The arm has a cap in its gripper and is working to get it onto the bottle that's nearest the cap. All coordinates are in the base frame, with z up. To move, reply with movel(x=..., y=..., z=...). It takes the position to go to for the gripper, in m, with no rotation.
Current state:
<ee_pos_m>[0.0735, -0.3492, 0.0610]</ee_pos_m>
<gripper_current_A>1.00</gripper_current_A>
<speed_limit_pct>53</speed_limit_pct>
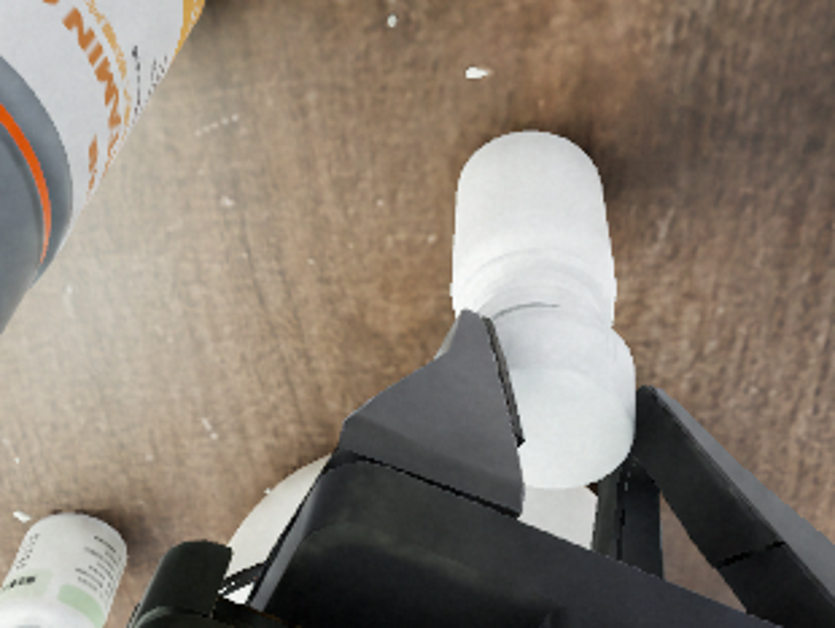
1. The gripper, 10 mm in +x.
movel(x=0.0835, y=-0.3492, z=0.0610)

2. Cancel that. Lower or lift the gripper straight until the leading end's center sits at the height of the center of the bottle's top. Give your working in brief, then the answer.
Now at [0.0735, -0.3492, 0.0610]
Move by [0.0000, 0.0000, -0.0036]
x: 0.0735 + 0.0000 = 0.0735
y: -0.3492 + 0.0000 = -0.3492
z: 0.0610 - 0.0036 = 0.0574
Answer: movel(x=0.0735, y=-0.3492, z=0.0574)
